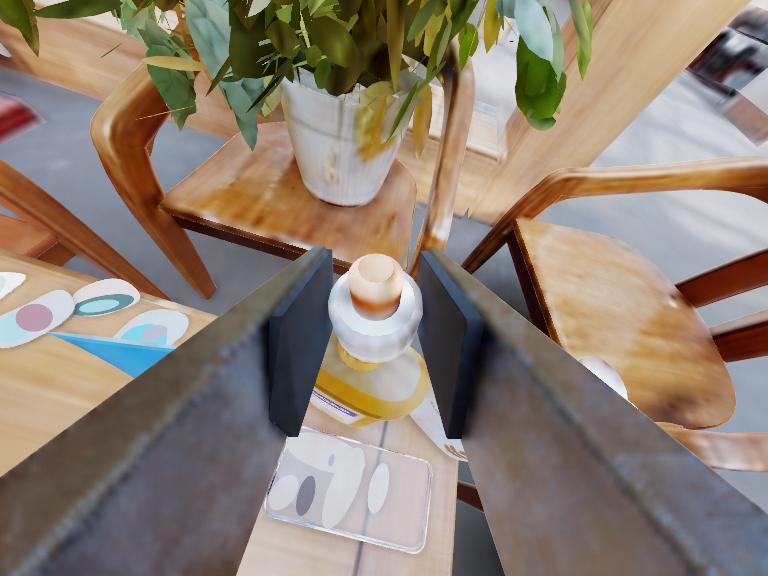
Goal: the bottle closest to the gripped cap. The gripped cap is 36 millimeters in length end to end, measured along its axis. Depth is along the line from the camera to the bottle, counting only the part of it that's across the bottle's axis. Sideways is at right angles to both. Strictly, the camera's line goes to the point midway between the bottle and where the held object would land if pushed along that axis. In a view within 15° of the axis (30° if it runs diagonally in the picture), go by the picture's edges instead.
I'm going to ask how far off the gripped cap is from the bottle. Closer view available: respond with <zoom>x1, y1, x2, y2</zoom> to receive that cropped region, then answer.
<zoom>290, 220, 470, 400</zoom>
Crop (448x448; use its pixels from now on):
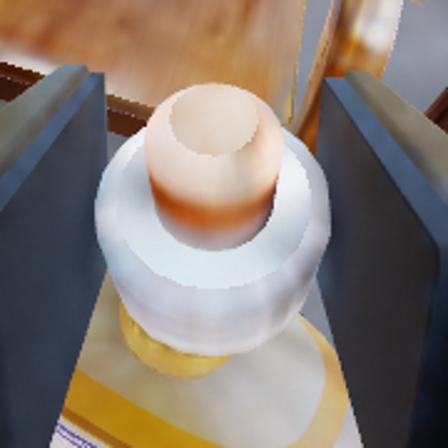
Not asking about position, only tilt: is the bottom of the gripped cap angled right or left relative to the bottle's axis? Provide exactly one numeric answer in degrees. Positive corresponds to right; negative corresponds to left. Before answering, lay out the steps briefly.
Bottom at [214, 254]
30 mm back along its center line: [214, 149]
If it were straight, that would be at [261, 155]
The difference has a component of 45.1 px left
At about 8.82 px/mm, that's 45.1 / 8.82 = 5.1 mm
Its tail end leans asin(5.1 / 30) = 10° that way, so its bottom points right
Answer: +10
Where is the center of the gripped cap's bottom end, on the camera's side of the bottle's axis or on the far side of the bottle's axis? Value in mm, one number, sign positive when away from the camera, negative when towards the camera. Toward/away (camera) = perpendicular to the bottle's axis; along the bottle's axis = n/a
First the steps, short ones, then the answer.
Bottom at [214, 254], bottle at [196, 284]
Gap along the axis ≈ 14.6 mm
Pushed straight on, it lands at [199, 286]
Its miss has a component of 0.5 px towards the camera
Scale that way ≈ 5.46 px/mm
Offset = 0.5 / 5.46 = 0.1 mm
Answer: -0.1
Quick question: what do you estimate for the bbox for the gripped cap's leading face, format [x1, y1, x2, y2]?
[113, 168, 314, 356]
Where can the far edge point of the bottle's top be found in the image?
[224, 226]
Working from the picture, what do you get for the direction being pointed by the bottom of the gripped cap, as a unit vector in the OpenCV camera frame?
[-0.03, 0.51, 0.86]
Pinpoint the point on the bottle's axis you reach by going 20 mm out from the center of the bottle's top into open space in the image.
[217, 239]
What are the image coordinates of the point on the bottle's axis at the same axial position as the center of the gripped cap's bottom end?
[211, 253]
